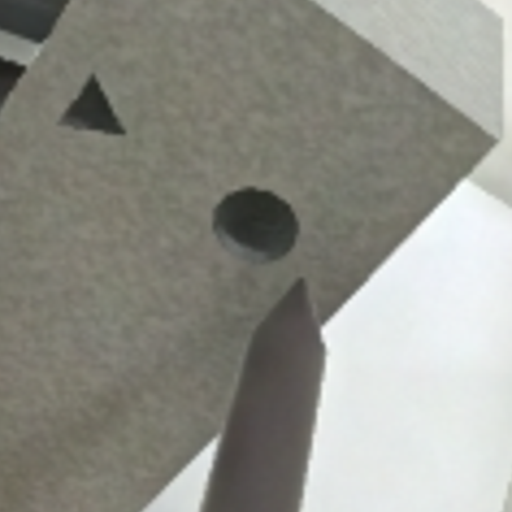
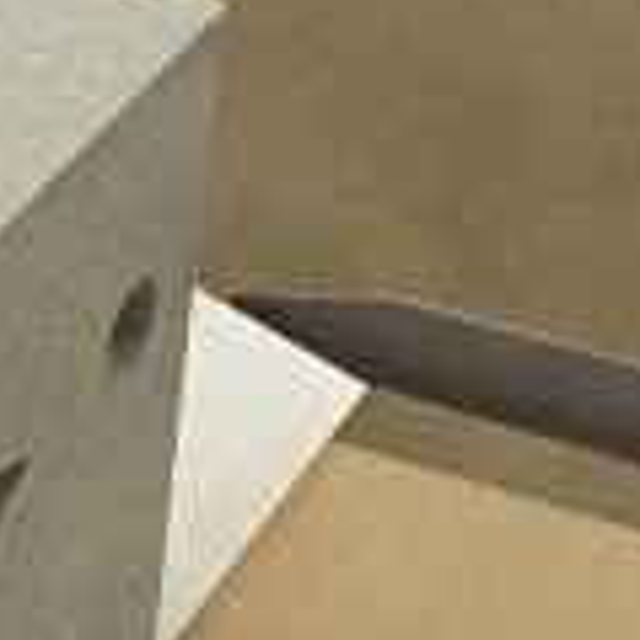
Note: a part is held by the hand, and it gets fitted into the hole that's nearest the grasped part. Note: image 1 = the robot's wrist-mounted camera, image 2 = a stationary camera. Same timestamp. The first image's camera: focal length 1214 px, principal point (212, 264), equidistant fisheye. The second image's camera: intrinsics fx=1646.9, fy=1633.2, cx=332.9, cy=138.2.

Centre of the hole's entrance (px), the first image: (255, 226)
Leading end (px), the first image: (301, 280)
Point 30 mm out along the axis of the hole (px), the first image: (195, 387)
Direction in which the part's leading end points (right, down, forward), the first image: [0.17, -0.48, 0.86]
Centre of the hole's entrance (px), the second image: (131, 331)
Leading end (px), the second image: (228, 299)
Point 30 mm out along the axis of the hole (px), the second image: (461, 449)
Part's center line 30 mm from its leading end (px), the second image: (560, 393)
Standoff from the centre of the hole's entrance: 6.1 mm
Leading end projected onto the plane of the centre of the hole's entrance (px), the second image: (165, 277)
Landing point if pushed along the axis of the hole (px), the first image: (309, 252)
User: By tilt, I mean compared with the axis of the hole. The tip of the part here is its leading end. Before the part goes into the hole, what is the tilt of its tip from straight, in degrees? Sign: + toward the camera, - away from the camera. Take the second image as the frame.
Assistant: -2°
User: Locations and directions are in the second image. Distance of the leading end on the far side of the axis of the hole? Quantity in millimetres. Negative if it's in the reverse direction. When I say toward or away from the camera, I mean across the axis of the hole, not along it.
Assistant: 4.1
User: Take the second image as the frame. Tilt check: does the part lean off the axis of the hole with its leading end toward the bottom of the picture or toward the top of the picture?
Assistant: Down
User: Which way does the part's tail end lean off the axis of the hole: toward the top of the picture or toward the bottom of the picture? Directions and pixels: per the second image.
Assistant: Up
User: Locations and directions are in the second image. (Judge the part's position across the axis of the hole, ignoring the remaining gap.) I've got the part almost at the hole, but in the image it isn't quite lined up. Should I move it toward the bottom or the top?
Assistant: bottom
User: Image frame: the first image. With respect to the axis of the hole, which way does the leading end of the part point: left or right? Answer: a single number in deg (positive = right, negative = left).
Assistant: -2
